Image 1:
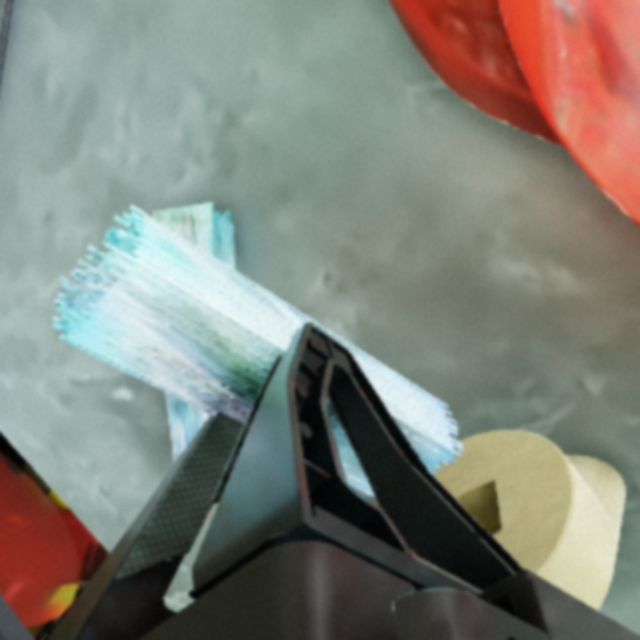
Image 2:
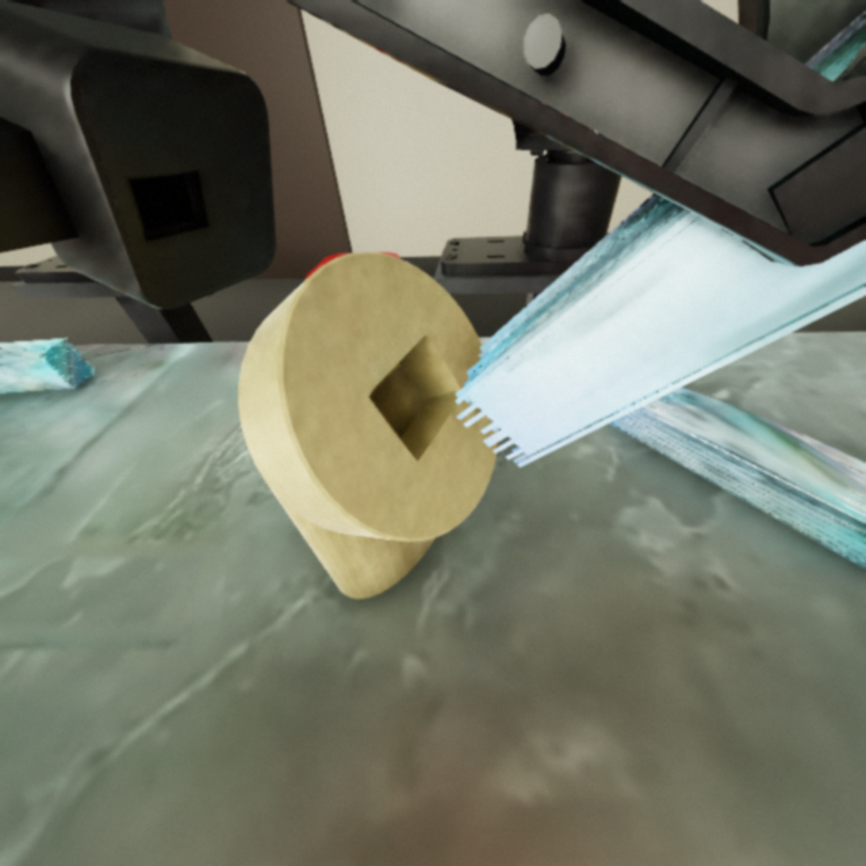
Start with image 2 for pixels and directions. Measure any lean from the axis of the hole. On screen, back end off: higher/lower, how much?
Higher, 19°
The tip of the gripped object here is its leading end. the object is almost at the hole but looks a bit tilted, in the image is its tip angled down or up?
its tip is angled down.
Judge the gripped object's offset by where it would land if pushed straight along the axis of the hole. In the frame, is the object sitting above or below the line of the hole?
Below
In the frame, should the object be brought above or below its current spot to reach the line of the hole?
Above
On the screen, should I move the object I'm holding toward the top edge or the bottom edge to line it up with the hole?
top
